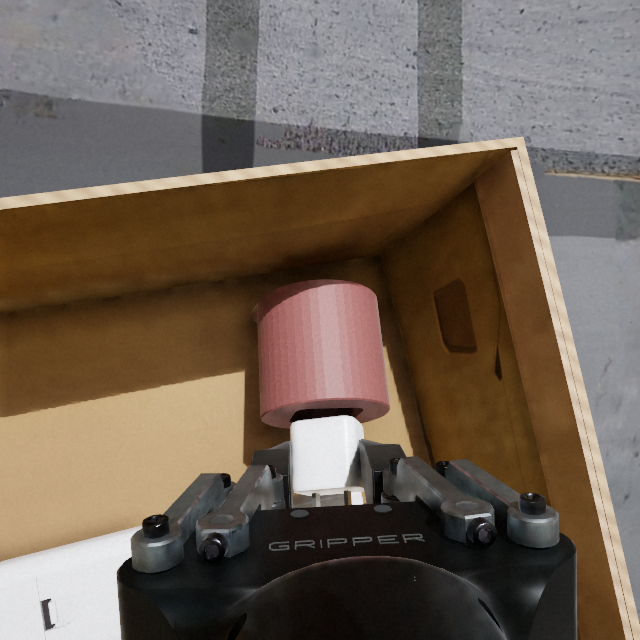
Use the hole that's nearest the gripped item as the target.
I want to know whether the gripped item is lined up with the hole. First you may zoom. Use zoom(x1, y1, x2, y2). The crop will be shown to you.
zoom(260, 380, 400, 520)
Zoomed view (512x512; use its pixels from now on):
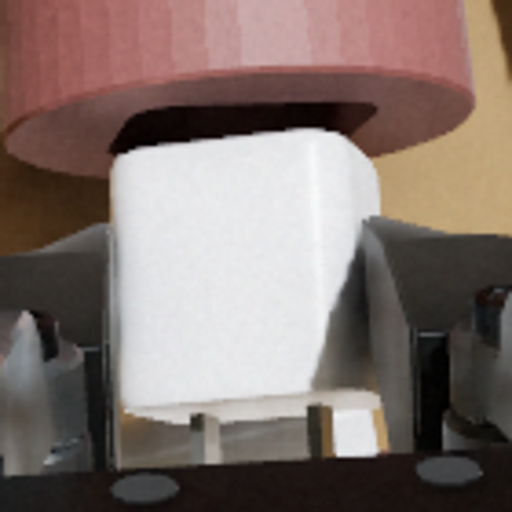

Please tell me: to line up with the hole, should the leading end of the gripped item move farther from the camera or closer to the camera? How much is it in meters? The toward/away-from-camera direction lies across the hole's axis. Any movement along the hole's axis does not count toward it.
0.005 m farther

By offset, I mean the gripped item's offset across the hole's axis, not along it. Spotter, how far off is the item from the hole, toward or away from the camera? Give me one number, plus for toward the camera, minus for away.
+5 mm

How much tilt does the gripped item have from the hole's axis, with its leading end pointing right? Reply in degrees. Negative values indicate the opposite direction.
1

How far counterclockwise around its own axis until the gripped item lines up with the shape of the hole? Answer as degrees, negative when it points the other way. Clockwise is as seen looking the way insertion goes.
-27

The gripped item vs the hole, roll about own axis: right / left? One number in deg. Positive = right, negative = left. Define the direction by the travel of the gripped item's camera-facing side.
-27

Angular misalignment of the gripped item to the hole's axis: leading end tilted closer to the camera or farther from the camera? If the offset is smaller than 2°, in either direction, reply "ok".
ok

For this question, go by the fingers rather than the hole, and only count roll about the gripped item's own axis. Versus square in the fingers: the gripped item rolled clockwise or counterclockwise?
Counterclockwise
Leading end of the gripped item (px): [244, 154]
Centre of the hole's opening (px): [240, 131]
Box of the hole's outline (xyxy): [100, 100, 390, 160]
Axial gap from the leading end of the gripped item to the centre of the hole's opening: 0.004 m
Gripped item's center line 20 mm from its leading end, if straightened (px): [259, 337]
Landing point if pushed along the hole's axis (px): [242, 121]
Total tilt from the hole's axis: 1°
